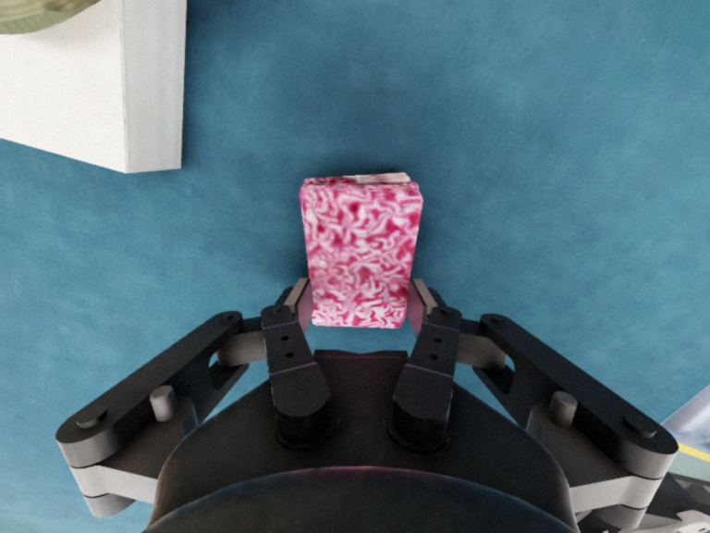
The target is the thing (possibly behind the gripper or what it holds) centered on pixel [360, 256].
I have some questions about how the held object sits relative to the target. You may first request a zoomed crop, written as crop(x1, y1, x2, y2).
crop(230, 80, 520, 370)
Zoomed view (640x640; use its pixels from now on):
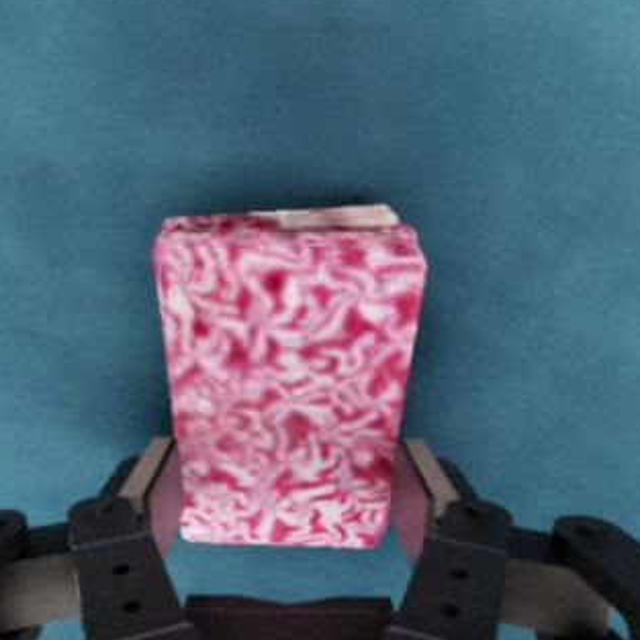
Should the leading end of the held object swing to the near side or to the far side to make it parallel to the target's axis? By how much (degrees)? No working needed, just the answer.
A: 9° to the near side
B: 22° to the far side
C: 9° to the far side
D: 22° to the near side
C
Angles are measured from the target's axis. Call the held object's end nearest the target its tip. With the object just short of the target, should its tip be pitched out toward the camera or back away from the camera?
Back away from the camera
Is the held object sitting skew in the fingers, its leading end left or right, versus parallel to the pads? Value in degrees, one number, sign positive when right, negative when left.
0
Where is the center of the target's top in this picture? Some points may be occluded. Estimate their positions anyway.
[287, 388]
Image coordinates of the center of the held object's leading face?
[287, 401]
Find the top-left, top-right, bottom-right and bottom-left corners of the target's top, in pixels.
[162, 223], [405, 215], [388, 521], [194, 526]
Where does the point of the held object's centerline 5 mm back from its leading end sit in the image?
[287, 411]
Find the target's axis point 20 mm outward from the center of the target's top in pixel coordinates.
[289, 419]
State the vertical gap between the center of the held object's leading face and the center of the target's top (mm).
8
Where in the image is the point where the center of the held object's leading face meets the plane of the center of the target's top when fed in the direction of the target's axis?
[287, 390]
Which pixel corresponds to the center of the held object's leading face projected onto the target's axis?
[288, 399]
